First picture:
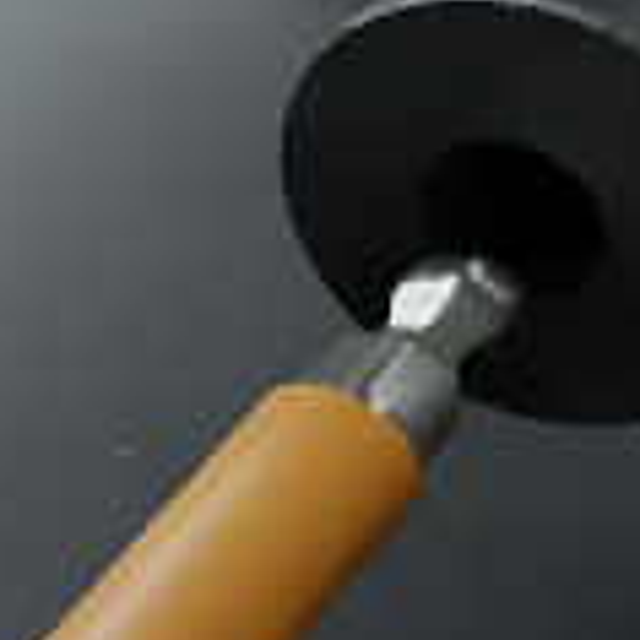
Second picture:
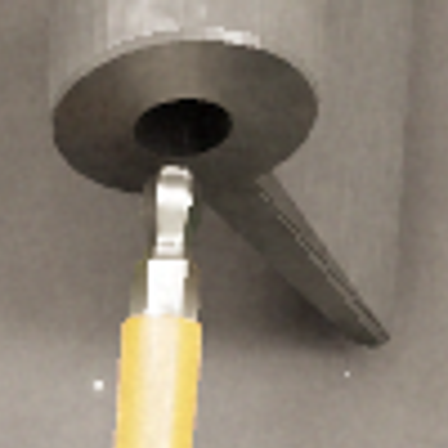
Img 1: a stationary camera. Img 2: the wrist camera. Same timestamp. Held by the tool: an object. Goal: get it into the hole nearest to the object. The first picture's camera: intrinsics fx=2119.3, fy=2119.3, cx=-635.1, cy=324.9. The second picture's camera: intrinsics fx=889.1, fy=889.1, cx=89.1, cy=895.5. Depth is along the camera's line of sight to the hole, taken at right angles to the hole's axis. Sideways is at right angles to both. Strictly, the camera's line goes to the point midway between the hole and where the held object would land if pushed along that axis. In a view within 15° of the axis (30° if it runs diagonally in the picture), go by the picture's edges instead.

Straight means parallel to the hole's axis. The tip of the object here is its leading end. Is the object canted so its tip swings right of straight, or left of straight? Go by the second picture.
Right
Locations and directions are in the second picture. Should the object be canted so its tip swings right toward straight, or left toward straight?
Left
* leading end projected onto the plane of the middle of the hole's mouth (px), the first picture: (513, 257)
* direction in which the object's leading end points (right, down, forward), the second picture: [0.06, -0.93, -0.36]
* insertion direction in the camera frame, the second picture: [-0.01, -0.97, -0.25]
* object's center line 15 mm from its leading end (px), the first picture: (304, 491)
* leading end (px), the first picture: (485, 284)
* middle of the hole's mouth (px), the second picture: (182, 129)
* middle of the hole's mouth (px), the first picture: (508, 220)
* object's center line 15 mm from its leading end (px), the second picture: (160, 362)
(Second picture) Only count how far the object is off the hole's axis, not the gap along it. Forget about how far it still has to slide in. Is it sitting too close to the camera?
No
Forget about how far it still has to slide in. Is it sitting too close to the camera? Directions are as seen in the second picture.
No
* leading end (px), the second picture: (174, 174)
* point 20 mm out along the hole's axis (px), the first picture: (269, 452)
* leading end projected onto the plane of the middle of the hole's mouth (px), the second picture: (174, 142)
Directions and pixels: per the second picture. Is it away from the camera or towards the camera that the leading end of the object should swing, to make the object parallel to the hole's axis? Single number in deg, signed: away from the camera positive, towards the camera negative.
7
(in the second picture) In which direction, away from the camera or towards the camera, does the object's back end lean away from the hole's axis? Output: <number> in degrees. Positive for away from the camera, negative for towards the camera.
7
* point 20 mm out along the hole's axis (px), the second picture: (179, 380)
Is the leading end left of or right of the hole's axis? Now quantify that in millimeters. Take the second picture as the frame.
left, 0.7 mm
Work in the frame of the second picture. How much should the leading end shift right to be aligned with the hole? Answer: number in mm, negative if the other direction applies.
0.7
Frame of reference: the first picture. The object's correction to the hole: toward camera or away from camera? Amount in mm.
Toward camera, 1.6 mm.
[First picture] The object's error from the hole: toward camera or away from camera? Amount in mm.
Away from camera, 1.6 mm.
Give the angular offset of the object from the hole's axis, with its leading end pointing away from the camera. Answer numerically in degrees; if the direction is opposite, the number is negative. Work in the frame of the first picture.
-8
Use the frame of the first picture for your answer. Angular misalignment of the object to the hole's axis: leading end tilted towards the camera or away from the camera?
towards
